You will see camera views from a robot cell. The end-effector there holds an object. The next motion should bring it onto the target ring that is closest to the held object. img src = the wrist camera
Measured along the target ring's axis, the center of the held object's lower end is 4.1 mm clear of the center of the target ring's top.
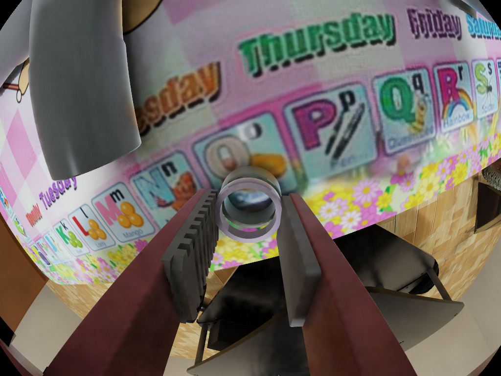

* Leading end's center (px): [248, 209]
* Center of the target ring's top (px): [250, 203]
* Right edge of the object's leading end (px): [281, 211]
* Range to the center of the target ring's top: 7.7 cm
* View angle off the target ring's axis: 32°
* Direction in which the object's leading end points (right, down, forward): [0.03, -0.35, 0.94]
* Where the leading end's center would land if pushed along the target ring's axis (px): [249, 203]

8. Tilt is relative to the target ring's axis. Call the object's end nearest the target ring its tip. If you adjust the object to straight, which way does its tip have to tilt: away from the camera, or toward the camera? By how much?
Toward the camera, 7 degrees

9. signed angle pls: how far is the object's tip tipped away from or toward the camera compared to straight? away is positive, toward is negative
+7°

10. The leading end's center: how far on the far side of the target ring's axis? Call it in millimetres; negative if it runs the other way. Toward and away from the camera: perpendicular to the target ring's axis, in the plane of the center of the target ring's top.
-0.3
